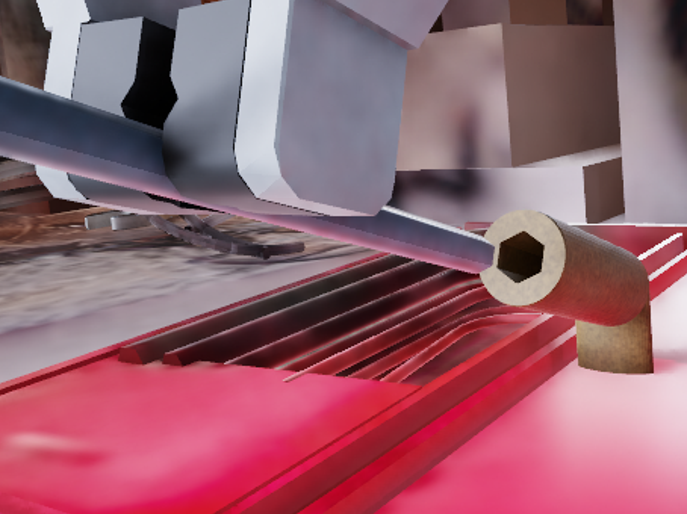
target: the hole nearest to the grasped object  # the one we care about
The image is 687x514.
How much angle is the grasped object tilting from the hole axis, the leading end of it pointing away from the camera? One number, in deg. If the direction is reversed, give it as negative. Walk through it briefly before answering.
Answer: If it were straight, the grasped object would be seen about 31° from end-on
It's seen about 29° from end-on
Its rear end leans 31 - 29 = 2° towards the camera, so its leading end points away from the camera
Final answer: 2

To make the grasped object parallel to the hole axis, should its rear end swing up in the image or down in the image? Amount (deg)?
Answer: 0°

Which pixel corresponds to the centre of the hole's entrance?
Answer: [520, 257]

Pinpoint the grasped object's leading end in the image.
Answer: [478, 255]

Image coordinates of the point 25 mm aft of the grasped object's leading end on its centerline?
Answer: [392, 229]

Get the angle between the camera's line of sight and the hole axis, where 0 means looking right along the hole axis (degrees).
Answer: 28

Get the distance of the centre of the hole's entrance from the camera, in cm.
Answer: 14.6 cm

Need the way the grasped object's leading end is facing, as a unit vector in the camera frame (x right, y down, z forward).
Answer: [0.52, 0.19, 0.84]

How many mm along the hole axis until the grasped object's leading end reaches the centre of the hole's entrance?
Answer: 13.9 mm

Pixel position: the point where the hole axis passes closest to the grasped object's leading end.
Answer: [481, 244]

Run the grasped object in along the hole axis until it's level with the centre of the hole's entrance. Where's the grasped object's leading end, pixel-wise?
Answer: [517, 266]
